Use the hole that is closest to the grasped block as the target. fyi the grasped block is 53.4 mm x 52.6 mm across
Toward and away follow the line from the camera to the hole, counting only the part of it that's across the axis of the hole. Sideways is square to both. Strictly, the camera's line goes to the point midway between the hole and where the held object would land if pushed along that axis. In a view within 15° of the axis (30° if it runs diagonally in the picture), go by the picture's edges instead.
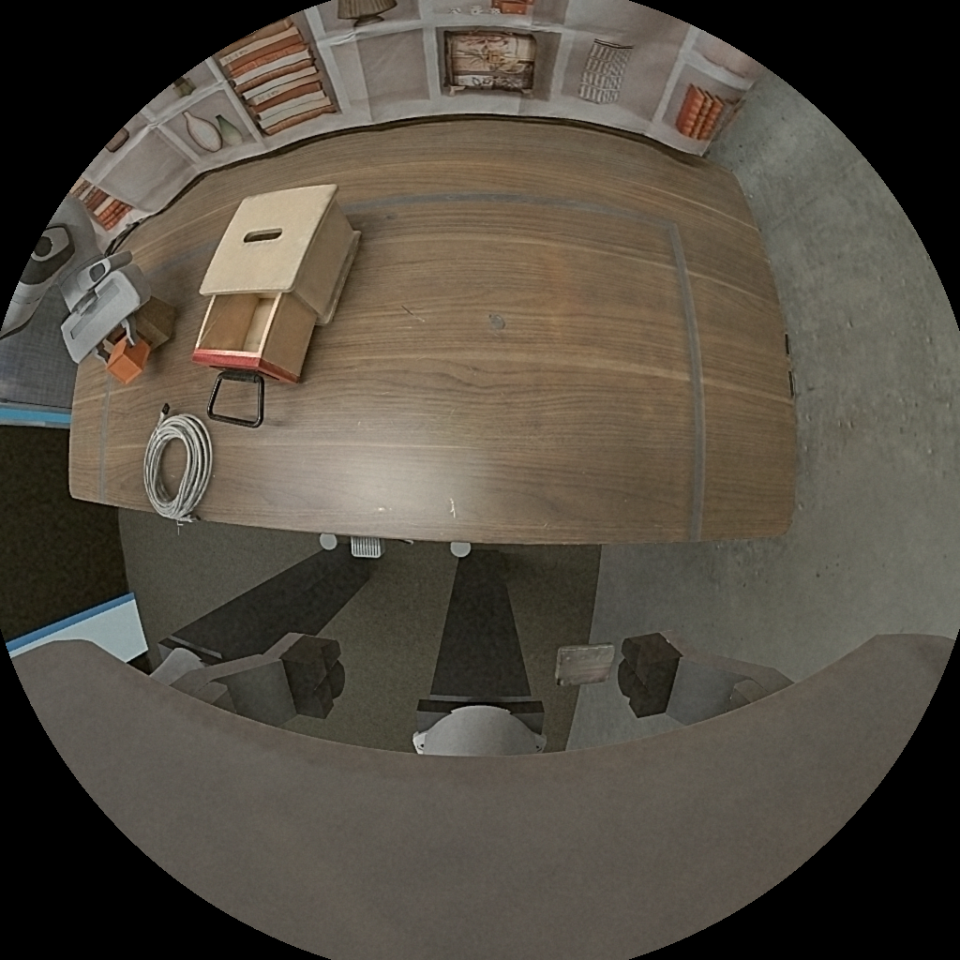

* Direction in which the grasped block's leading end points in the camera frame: [-0.31, -0.89, 0.34]
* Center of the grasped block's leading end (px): (132, 346)
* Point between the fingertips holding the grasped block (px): (123, 355)
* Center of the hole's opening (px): (133, 341)
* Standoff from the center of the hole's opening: 1.06 cm
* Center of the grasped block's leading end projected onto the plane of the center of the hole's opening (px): (134, 341)
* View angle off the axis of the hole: 54°
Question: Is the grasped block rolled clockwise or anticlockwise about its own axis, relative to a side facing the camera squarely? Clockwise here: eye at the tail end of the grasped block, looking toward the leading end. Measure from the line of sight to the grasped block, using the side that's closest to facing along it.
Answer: Clockwise
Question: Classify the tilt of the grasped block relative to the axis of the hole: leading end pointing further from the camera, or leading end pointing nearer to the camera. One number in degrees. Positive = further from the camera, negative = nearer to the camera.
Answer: 9
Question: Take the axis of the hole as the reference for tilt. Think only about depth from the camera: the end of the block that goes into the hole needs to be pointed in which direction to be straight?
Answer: Toward the camera
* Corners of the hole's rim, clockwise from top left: (113, 340), (131, 325), (153, 342), (135, 355)
